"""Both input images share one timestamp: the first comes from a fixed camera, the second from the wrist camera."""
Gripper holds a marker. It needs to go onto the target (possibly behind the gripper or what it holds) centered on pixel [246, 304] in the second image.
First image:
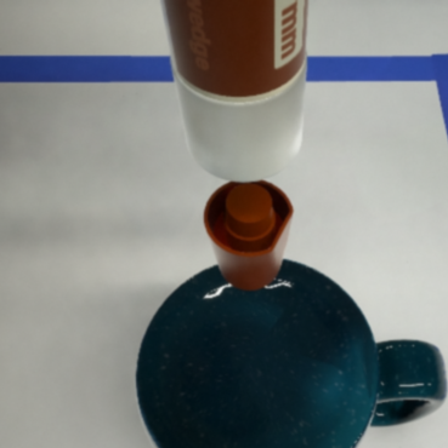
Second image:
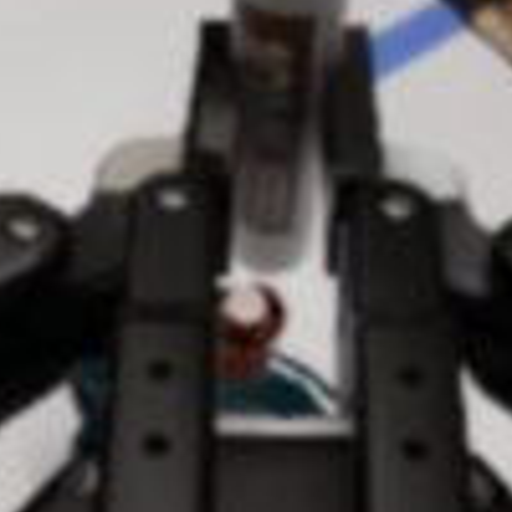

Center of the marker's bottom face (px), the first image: (244, 136)
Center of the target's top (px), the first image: (249, 202)
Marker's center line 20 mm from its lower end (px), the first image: (237, 30)
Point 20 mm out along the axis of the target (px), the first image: (248, 140)
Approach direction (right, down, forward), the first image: [-0.08, 0.43, 0.90]
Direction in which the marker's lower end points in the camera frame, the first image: [-0.05, 0.48, 0.88]
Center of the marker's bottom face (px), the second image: (270, 236)
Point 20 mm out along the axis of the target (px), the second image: (250, 258)
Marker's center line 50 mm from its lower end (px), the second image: (281, 94)
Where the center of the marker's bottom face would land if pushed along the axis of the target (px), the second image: (262, 297)
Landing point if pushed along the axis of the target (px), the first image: (246, 220)
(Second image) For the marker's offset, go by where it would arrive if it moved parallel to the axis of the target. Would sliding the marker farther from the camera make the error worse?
Yes
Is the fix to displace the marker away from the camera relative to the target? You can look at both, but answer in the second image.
No
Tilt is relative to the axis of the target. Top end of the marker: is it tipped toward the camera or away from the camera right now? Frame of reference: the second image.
toward
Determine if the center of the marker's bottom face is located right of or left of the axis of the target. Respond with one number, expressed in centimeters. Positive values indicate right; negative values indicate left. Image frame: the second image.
0.34
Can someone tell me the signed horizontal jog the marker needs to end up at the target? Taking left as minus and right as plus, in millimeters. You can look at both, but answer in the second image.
-3.4 mm
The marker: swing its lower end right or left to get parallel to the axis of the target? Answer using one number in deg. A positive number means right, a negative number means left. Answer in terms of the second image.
-1
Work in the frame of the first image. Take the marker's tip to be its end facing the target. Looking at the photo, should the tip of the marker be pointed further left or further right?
It should be pointed further left.
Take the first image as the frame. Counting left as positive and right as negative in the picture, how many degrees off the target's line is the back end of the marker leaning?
2°
